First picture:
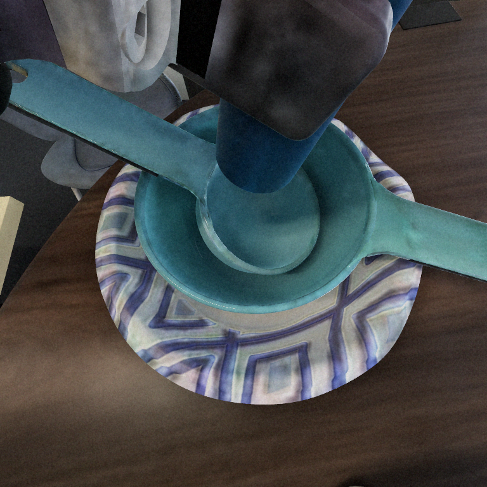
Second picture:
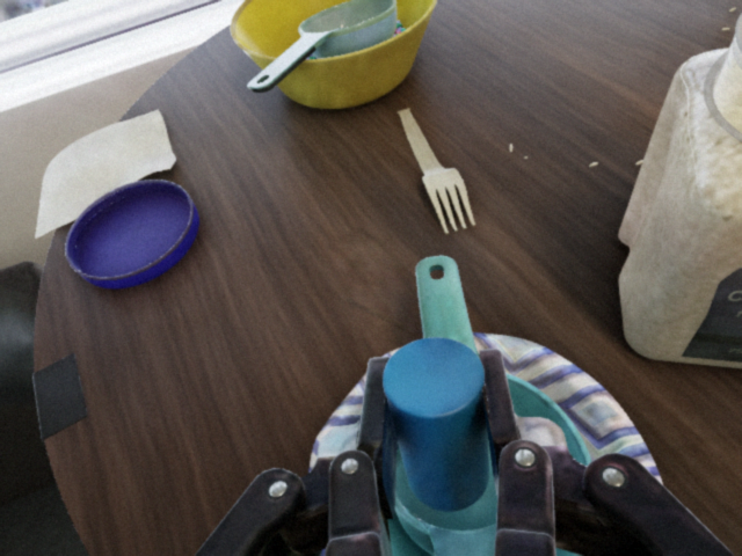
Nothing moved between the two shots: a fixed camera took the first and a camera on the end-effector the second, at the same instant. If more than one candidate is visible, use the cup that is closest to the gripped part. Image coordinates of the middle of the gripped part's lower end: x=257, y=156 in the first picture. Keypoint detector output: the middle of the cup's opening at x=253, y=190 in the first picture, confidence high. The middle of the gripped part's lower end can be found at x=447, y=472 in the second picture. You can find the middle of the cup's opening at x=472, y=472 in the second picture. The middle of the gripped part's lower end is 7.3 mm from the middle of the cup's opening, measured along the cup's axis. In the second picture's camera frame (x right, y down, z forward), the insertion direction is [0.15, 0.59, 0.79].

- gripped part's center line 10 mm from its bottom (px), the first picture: x=264, y=137
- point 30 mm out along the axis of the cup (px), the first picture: x=252, y=128
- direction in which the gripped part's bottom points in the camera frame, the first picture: [-0.17, 0.28, 0.95]
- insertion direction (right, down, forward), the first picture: [0.04, 0.33, 0.94]
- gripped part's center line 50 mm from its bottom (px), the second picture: x=436, y=391
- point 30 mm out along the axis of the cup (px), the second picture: x=473, y=446
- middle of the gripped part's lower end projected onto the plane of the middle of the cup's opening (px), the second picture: x=448, y=477
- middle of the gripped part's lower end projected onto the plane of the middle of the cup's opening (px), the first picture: x=256, y=169
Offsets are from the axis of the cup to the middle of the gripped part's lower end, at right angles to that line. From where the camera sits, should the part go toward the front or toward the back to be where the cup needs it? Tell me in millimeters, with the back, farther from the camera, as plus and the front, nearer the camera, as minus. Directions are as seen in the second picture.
+2 mm
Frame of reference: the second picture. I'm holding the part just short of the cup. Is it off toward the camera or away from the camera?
It's off toward the camera.
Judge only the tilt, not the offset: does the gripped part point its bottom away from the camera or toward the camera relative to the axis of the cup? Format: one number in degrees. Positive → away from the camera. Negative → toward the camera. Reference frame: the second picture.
-12
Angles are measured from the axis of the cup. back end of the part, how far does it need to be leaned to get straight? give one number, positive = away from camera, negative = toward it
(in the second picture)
-12°
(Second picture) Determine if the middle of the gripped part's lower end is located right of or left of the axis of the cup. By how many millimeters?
left, 9 mm
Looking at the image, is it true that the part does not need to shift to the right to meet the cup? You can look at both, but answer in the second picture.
No
